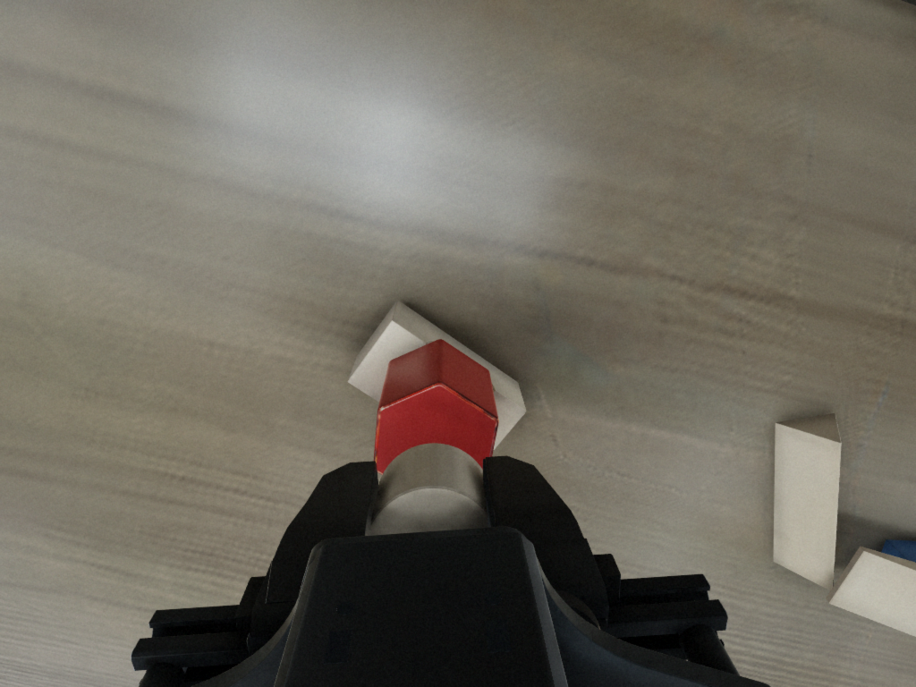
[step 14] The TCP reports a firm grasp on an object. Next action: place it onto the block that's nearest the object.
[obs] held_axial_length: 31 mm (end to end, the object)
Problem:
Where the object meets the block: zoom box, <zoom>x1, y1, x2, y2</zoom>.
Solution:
<zoom>280, 280, 610, 610</zoom>
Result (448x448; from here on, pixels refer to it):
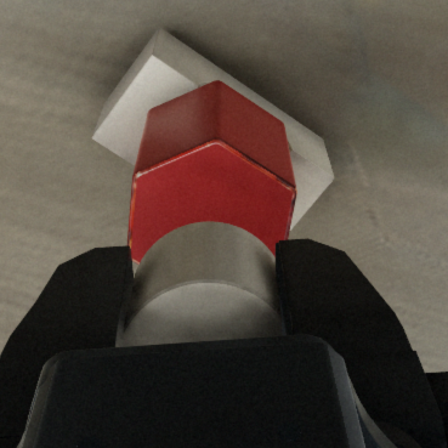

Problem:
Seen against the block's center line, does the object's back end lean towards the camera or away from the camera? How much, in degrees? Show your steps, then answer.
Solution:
Leading end at (208, 294)
10 mm back along its center line: (208, 315)
If it were straight, that would be at (208, 326)
The difference has a component of 9.8 px towards the camera
At about 4.75 px/mm, that's 9.8 / 4.75 = 2.1 mm
Its back end leans asin(2.1 / 10) = 12° that way, so its leading end points away from the camera
=> 12° towards

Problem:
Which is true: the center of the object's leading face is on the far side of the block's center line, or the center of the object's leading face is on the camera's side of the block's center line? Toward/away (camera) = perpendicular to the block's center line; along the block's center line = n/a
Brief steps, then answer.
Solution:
Leading end at (208, 294), block at (210, 224)
Gap along the axis ≈ 31.9 mm
Pushed straight on, it lands at (210, 213)
Its miss has a component of 11.2 px towards the camera
Scale that way ≈ 3.91 px/mm
Offset = 11.2 / 3.91 = 2.9 mm
=> camera's side

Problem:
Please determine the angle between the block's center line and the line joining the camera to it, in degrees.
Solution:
29

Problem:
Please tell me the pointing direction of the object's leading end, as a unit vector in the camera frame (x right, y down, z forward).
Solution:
[-0.03, -0.13, 0.99]

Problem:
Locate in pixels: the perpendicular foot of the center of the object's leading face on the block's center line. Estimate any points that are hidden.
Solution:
(208, 306)
